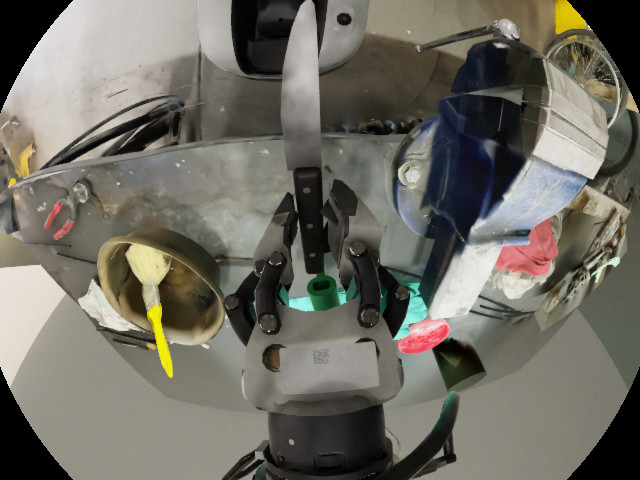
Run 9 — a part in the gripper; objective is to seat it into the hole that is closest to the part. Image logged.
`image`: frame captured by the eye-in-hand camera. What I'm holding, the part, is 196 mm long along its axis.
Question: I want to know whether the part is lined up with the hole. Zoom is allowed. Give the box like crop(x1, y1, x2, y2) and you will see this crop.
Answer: crop(220, 170, 370, 320)
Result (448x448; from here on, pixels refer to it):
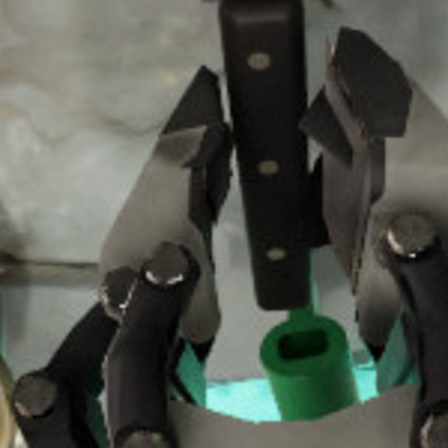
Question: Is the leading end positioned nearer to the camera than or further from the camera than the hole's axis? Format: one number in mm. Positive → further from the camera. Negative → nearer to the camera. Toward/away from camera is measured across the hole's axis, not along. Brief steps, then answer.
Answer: Leading end at (284, 299), hole at (302, 344)
Gap along the axis ≈ 28.2 mm
Pushed straight in, it lands at (302, 363)
Its miss has a component of 17.7 px nearer to the camera
Scale that way ≈ 2.11 px/mm
Offset = 17.7 / 2.11 = 8.4 mm
Final answer: -8.4
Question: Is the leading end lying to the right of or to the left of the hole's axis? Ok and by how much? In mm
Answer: 1.7 mm left
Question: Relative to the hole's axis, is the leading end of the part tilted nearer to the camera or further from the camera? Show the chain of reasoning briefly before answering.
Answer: If it were straight, the part would be seen about 50° from end-on
It's seen about 34° from end-on
Its tail end leans 50 - 34 = 16° nearer to the camera, so its leading end points further from the camera
Final answer: Further
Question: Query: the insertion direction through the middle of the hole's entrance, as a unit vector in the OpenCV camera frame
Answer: [0.20, 0.82, 0.54]
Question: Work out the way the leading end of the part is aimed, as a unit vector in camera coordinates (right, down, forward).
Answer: [0.03, 0.66, 0.75]
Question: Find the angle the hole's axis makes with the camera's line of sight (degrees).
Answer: 47
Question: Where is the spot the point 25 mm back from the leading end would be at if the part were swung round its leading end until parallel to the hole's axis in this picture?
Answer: (265, 232)
